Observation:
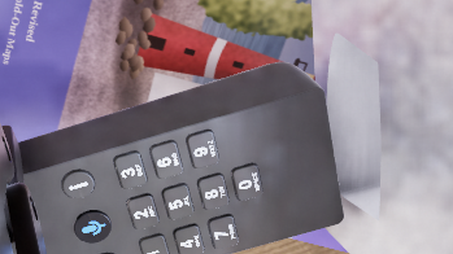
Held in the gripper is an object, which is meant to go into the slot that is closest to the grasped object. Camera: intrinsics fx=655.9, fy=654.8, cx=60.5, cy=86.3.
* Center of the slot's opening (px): (352, 127)
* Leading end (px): (320, 137)
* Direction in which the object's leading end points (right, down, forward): [0.95, -0.29, -0.06]
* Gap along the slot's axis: 3.6 mm
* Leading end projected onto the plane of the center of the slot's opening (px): (333, 134)
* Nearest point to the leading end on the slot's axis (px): (339, 130)

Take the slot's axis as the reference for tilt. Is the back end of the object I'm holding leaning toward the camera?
No.

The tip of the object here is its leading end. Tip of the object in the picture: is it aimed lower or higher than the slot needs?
higher

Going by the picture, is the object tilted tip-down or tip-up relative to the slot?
tip-up

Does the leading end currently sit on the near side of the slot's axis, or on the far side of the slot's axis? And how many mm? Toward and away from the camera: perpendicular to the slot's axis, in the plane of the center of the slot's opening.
Far side, 11.7 mm

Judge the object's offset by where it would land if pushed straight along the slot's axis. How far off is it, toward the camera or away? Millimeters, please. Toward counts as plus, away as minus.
-11.7 mm
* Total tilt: 9°
